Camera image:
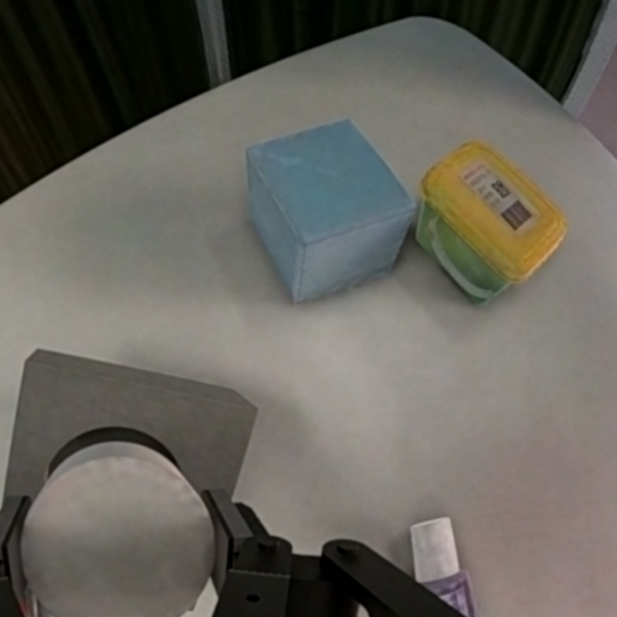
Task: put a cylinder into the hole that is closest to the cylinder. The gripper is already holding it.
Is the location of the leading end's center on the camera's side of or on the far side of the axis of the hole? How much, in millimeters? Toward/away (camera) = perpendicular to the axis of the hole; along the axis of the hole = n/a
6.0 mm to the camera's side

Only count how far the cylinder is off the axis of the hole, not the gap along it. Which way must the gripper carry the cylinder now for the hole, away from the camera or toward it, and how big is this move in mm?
Away from the camera, 6.0 mm.

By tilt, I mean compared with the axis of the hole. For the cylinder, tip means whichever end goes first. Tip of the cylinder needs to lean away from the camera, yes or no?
No

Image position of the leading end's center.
[116, 518]

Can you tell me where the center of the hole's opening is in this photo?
[113, 494]

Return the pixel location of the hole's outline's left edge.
[43, 498]

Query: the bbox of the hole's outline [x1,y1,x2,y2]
[42, 426, 184, 555]

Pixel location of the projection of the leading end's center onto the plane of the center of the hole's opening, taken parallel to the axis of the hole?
[114, 481]
